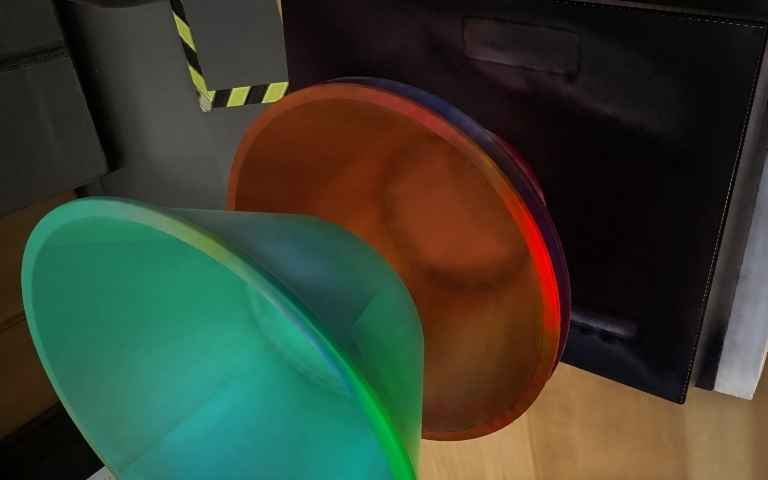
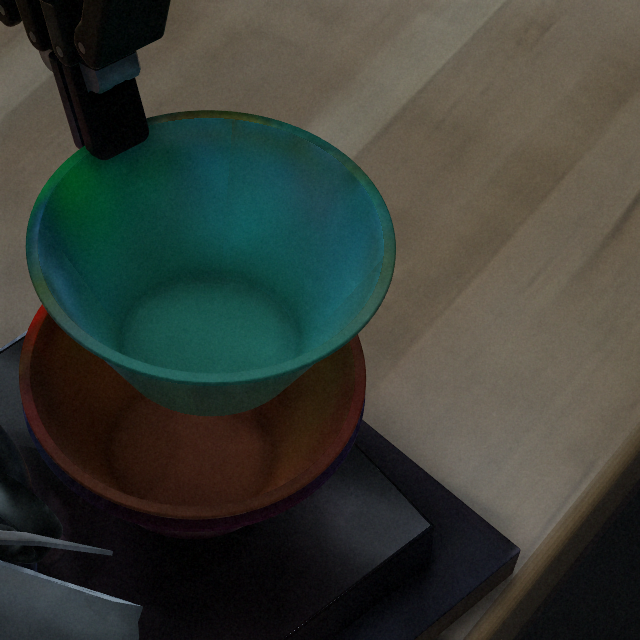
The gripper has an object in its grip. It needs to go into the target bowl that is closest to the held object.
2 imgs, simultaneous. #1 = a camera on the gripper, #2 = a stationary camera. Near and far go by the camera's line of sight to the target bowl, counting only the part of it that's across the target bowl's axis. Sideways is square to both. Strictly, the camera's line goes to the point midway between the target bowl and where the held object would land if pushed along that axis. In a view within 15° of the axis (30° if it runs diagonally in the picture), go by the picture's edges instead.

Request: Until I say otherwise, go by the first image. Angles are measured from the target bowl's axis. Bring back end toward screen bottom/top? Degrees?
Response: Toward screen top, 3.5°
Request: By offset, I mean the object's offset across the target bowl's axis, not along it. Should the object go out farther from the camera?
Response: No
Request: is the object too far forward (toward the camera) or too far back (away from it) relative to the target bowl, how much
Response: too far back, 5.4 mm
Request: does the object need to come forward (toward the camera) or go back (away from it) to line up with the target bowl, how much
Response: forward, 5.4 mm
